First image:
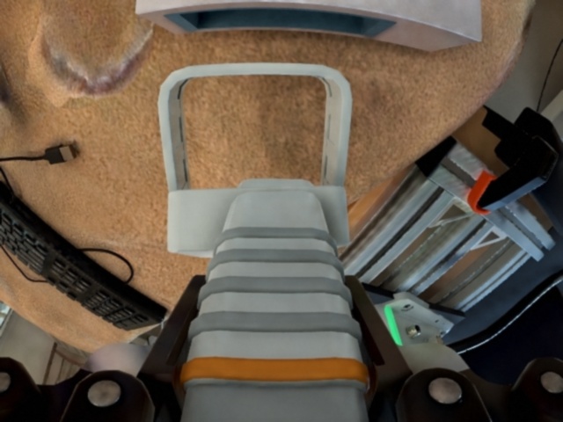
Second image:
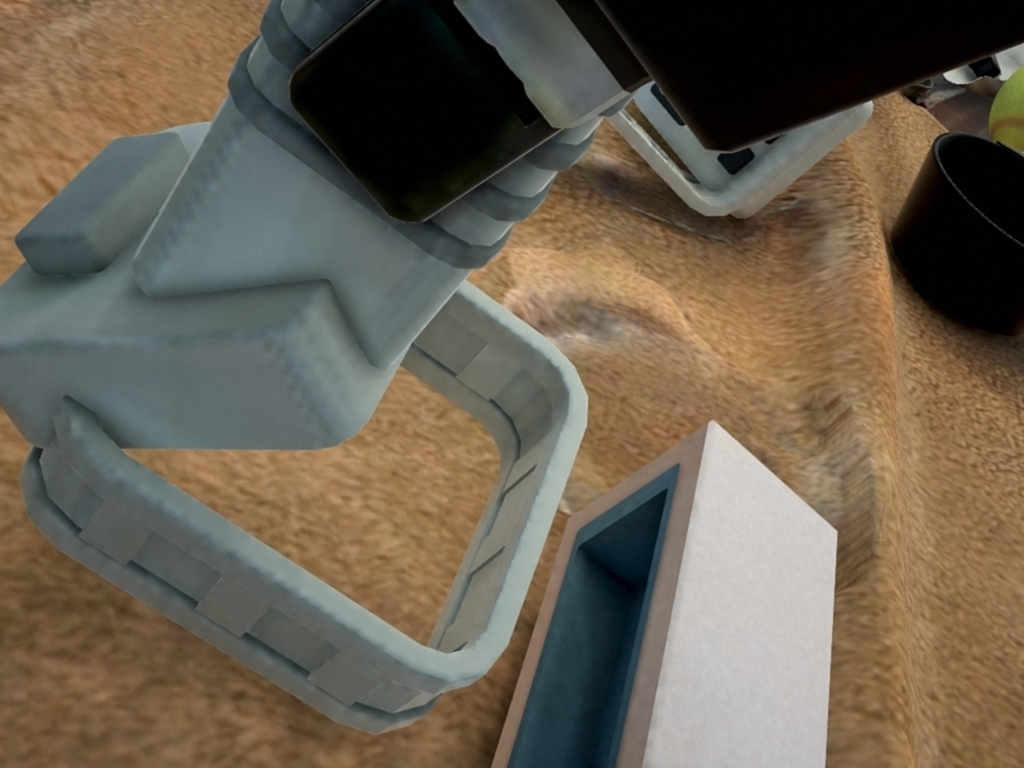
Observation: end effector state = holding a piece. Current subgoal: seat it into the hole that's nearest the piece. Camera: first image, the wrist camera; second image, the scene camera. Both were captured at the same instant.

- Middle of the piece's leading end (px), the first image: [255, 63]
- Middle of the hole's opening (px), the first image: [279, 18]
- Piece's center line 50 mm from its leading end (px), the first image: [255, 175]
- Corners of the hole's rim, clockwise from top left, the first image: [178, 14], [381, 20], [362, 34], [197, 28]
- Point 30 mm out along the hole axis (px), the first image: [277, 86]
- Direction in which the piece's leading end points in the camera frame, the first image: [0.02, -0.88, -0.48]
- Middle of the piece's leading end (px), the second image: [513, 555]
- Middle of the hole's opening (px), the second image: [583, 665]
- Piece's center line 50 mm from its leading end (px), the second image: [272, 393]
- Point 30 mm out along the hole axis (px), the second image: [453, 561]
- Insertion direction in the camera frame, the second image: [0.74, 0.63, 0.24]
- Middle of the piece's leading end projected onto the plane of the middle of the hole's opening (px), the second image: [597, 623]
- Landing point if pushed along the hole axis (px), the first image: [257, 17]
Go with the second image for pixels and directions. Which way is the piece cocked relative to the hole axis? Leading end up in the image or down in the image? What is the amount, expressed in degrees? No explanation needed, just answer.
Up, 5 degrees
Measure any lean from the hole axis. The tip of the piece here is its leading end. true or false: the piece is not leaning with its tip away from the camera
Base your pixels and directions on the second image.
true
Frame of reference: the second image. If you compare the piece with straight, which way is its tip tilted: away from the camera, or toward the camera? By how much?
Toward the camera, 3 degrees
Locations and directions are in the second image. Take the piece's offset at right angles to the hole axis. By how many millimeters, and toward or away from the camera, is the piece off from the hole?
6 mm away from the camera.
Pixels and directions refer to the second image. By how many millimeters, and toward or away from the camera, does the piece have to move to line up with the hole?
6 mm toward the camera.
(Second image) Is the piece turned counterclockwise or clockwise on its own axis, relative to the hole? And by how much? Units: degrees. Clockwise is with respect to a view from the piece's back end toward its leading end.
Clockwise, 6 degrees
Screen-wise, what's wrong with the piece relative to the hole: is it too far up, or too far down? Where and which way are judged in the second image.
It's too far up on the screen.
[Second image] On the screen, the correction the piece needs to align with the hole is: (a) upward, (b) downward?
(b) downward
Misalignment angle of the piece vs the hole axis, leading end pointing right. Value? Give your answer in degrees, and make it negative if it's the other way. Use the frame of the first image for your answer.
-1
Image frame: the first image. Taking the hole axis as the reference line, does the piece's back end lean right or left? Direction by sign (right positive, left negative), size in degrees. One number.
1
